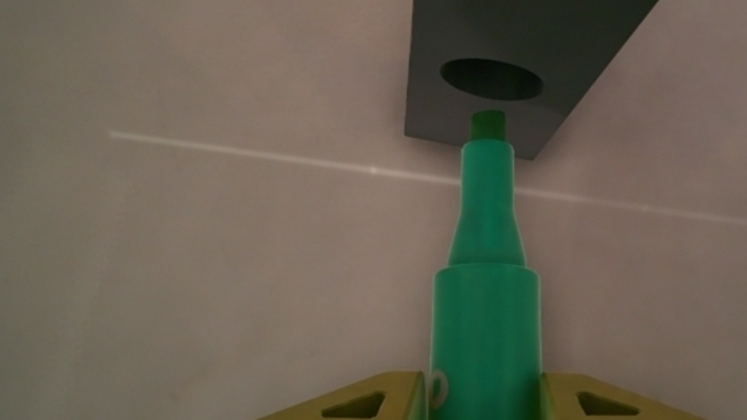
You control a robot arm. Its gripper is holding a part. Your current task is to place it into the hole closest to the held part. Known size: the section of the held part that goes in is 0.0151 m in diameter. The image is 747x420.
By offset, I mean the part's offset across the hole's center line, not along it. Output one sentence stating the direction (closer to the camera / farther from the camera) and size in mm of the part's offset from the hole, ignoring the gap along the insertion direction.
The part is 3.3 mm farther from the camera.
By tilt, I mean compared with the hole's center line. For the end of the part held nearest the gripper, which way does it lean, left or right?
right
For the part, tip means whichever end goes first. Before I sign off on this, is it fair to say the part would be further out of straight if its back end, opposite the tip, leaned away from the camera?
No
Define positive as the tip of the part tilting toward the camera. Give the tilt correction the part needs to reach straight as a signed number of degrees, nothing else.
7
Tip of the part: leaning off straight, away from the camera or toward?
Away
